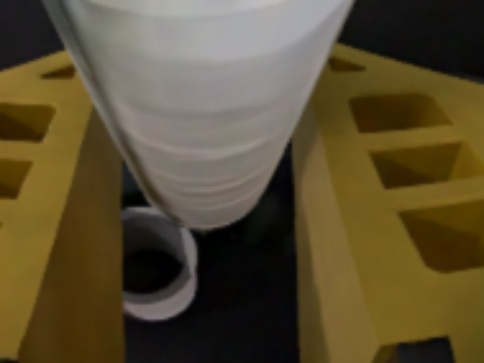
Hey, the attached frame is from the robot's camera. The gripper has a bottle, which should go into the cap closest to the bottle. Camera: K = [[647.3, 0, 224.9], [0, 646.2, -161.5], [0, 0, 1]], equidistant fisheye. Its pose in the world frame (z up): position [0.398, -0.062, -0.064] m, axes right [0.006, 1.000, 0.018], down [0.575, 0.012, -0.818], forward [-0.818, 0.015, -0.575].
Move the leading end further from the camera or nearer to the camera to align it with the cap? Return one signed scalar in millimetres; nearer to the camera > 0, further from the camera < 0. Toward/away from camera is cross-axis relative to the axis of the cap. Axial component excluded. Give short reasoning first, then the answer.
Leading end at (202, 197), cap at (141, 255)
Gap along the axis ≈ 5.0 mm
Pushed straight in, it lands at (202, 205)
Its miss has a component of 42.4 px further from the camera
Scale that way ≈ 4.07 px/mm
Offset = 42.4 / 4.07 = 10.4 mm
Answer: 10.4

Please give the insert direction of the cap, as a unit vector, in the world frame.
[0.00, 0.00, -1.00]

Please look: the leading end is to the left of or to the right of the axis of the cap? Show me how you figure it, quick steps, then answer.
Leading end at (202, 197), cap at (141, 255)
Gap along the axis ≈ 5.0 mm
Pushed straight in, it lands at (202, 205)
Its miss has a component of 67.5 px to the right
Scale that way ≈ 4.59 px/mm
Offset = 67.5 / 4.59 = 14.7 mm
Answer: Right

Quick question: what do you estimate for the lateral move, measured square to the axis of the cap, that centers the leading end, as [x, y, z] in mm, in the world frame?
[12.7, -12.8, 0.0]

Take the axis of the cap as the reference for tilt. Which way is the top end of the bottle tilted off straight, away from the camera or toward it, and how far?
Toward the camera, 9 degrees

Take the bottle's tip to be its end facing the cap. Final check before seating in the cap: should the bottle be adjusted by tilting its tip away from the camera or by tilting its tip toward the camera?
It should be adjusted by tilting its tip 9° toward the camera.

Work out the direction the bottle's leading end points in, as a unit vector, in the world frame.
[-0.16, -0.01, -0.99]

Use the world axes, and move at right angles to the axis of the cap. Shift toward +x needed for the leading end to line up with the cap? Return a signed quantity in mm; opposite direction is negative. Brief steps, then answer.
Move to the right ≈ -14.7 mm, along [-0.17, 0.99, 0.00]
Move further from the camera ≈ -10.4 mm, along [-0.99, -0.17, 0.00]
x: -14.7 × -0.17 + -10.4 × -0.99 = 12.8 mm
Answer: 12.8
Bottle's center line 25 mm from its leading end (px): (202, 165)
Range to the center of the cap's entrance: 14.8 cm
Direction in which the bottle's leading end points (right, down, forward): [-0.03, 0.72, 0.70]
